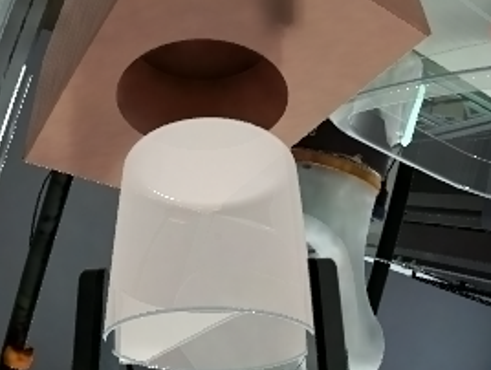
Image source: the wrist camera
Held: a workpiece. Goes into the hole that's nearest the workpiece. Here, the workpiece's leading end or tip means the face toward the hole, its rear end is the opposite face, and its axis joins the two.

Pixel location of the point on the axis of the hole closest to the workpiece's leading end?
[202, 159]

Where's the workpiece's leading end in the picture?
[209, 165]

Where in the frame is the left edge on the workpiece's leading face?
[127, 166]

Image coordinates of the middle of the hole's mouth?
[202, 100]

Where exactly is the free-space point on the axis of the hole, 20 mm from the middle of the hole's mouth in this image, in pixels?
[202, 160]

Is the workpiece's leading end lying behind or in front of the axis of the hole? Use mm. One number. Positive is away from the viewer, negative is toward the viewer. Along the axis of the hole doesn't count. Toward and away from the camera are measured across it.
3.0

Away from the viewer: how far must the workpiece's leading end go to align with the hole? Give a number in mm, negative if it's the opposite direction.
-3.0

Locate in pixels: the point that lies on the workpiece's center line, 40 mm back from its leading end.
[210, 312]

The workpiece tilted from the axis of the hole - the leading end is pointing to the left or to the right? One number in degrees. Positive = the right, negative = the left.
-0.1

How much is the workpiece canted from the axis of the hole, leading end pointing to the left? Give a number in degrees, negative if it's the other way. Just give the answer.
0.1

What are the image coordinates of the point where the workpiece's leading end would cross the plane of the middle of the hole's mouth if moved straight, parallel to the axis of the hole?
[209, 107]

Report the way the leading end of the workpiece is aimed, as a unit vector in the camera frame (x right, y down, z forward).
[0.02, -0.90, 0.43]

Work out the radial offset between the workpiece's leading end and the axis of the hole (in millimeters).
3.6 mm
